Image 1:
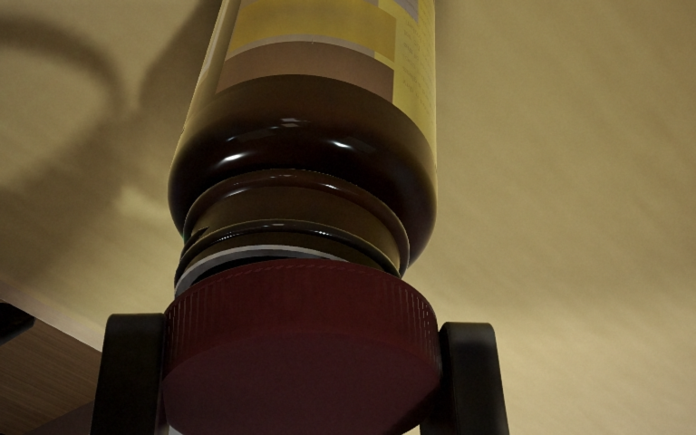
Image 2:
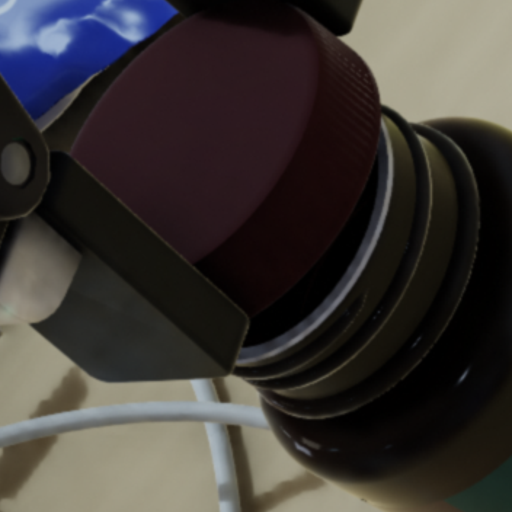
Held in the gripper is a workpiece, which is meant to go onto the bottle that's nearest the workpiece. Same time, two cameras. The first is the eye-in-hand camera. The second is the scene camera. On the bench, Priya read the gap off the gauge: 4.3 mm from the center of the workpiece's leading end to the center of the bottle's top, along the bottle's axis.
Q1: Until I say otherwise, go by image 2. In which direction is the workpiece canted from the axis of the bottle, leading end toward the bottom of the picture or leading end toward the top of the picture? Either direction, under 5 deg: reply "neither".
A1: Down

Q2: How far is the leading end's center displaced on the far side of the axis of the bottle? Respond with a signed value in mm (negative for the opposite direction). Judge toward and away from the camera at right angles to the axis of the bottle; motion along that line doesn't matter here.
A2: 2.9

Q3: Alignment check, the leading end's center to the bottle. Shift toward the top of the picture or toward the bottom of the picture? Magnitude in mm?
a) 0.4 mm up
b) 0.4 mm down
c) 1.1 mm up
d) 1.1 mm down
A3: d

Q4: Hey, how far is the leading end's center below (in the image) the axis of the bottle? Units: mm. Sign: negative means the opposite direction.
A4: -1.1

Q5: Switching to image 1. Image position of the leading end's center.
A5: (299, 338)

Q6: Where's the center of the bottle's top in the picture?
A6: (286, 319)

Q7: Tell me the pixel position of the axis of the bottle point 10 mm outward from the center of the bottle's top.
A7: (278, 376)

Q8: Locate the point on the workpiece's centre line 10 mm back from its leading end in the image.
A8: (300, 400)

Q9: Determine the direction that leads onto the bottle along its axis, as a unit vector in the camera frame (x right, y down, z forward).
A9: [0.07, -0.75, 0.65]

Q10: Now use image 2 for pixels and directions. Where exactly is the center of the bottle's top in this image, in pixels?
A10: (277, 221)

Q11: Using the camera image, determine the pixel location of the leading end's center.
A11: (243, 190)

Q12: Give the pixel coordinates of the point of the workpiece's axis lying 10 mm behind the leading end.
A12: (187, 144)

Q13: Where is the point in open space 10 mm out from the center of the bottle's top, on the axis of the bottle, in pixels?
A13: (217, 186)

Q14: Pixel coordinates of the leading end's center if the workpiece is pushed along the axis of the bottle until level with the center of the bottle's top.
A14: (269, 205)

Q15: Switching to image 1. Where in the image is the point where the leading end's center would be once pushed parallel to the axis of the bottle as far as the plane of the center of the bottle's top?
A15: (302, 313)

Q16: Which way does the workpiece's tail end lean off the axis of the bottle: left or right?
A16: Right

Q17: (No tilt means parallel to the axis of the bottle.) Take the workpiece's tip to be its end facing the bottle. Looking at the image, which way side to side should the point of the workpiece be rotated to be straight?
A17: Right
